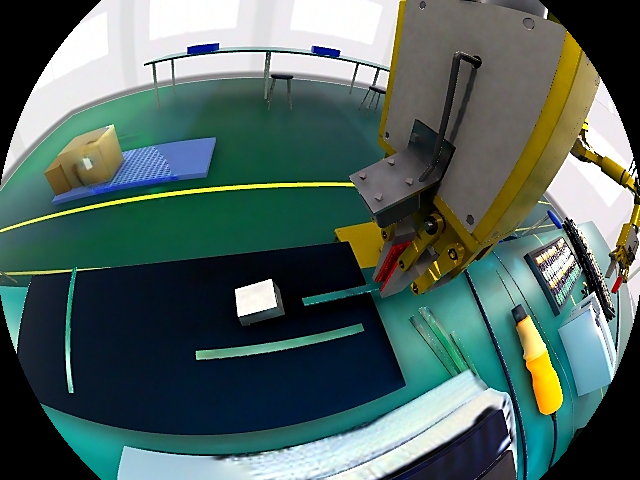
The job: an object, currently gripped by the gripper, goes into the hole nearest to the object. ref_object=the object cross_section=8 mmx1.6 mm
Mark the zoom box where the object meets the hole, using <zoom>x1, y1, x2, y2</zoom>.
<zoom>250, 250, 350, 350</zoom>
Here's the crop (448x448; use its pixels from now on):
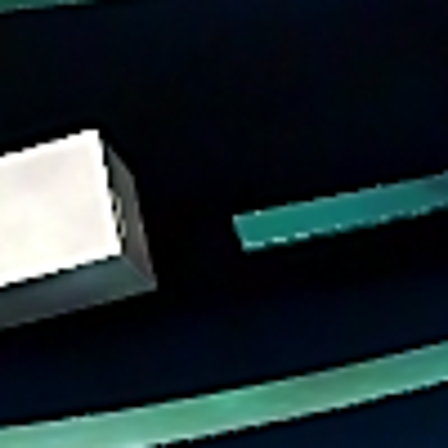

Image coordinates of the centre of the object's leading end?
[238, 233]

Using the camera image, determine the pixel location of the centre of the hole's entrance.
[119, 214]

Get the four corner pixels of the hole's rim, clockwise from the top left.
[112, 189], [117, 194], [126, 239], [121, 234]

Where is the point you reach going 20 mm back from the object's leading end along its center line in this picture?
[341, 213]

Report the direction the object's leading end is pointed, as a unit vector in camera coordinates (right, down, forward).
[-0.93, 0.10, -0.35]

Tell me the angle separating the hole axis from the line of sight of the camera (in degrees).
78

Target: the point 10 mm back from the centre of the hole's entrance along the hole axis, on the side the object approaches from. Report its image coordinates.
[172, 199]

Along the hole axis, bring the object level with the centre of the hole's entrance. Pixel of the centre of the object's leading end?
[140, 262]

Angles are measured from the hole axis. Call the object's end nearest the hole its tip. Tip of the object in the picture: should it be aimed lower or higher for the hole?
lower

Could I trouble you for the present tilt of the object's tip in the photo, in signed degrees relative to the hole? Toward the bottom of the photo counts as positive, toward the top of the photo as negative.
-6°

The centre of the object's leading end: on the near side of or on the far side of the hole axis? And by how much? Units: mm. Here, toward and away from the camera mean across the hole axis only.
Unclear from this view: somewhere between 4.0 mm to the near side and 12.0 mm to the far side. A closer look or another angle would help.

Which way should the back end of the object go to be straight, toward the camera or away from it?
Toward the camera, by 20°.

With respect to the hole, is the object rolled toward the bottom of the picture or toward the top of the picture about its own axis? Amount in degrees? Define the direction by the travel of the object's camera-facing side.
Can't tell exactly from this view: somewhere between 36° up and 11° down. A closer look or another angle would help.
